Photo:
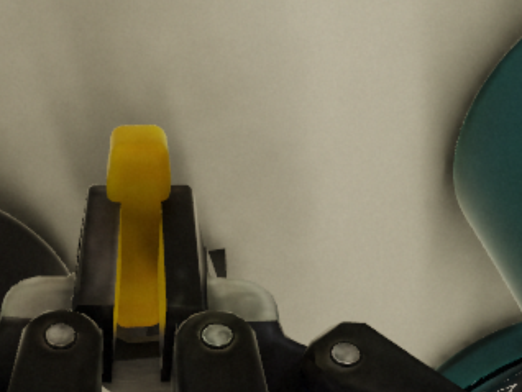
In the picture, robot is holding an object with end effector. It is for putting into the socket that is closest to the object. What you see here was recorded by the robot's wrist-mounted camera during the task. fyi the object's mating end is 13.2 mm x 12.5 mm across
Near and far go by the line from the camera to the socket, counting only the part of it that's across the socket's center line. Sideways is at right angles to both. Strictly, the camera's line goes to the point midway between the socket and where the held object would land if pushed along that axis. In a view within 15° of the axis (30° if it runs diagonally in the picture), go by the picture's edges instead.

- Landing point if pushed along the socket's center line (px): (138, 317)
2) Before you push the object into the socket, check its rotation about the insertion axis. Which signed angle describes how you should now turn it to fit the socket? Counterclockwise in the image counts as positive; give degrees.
-4°
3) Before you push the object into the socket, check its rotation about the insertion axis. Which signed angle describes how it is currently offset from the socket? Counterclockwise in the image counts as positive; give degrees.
+4°
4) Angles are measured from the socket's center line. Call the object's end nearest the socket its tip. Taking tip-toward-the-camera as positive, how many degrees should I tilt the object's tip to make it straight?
-10 degrees
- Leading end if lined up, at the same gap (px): (146, 307)
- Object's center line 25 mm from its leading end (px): (137, 243)
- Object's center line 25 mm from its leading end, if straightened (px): (107, 276)
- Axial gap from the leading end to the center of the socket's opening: 1.6 mm
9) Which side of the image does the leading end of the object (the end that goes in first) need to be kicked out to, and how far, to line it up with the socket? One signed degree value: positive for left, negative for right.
-22°
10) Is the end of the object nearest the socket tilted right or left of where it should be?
left
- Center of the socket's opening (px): (148, 309)
